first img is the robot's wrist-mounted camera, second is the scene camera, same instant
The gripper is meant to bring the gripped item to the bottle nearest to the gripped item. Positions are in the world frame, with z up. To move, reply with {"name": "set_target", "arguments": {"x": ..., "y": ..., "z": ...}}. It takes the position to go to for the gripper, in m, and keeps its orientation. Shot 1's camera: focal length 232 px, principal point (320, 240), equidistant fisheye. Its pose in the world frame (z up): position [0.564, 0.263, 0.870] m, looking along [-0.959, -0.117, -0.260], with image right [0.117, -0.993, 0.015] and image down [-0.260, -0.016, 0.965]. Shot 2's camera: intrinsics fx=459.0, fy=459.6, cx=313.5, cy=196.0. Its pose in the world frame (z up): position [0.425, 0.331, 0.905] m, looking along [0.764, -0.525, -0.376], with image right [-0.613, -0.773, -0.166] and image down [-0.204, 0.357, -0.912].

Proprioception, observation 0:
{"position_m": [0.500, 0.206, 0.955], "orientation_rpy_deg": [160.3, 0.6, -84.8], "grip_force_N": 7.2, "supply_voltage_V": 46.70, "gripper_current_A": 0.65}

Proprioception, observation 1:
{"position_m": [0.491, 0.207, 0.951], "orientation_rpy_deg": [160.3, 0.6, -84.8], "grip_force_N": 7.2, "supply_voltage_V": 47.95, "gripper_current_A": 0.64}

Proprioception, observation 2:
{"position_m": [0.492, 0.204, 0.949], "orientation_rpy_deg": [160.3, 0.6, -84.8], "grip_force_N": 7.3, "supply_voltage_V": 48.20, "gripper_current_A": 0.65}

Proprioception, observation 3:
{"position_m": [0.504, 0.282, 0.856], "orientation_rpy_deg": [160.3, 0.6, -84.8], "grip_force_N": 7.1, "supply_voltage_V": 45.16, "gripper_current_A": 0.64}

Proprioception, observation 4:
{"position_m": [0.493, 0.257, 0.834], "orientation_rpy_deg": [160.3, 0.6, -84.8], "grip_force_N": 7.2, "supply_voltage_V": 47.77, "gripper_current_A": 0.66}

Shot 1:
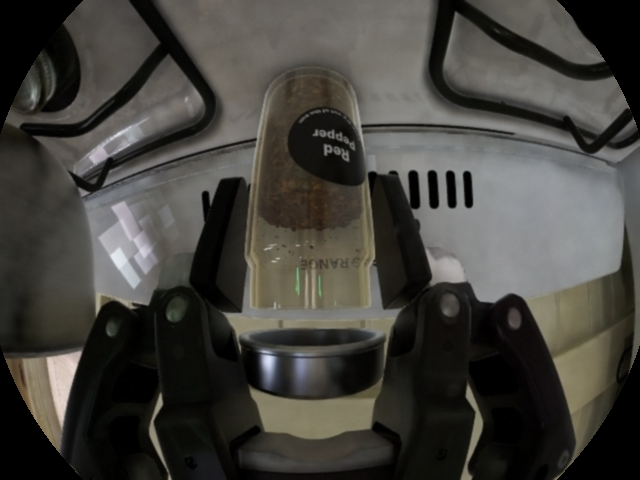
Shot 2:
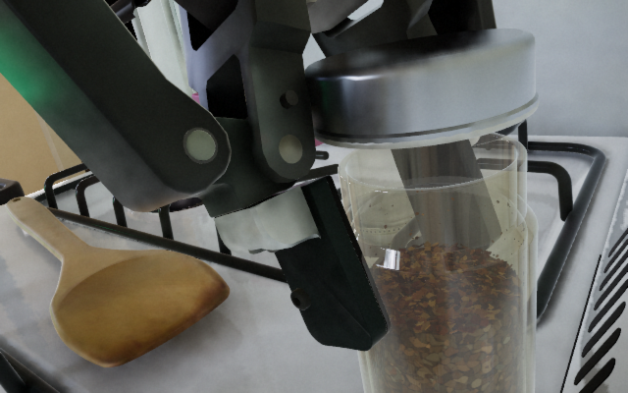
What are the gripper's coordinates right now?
[0.493, 0.257, 0.834]
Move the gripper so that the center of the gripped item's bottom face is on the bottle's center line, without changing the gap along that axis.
{"name": "set_target", "arguments": {"x": 0.491, "y": 0.257, "z": 0.834}}
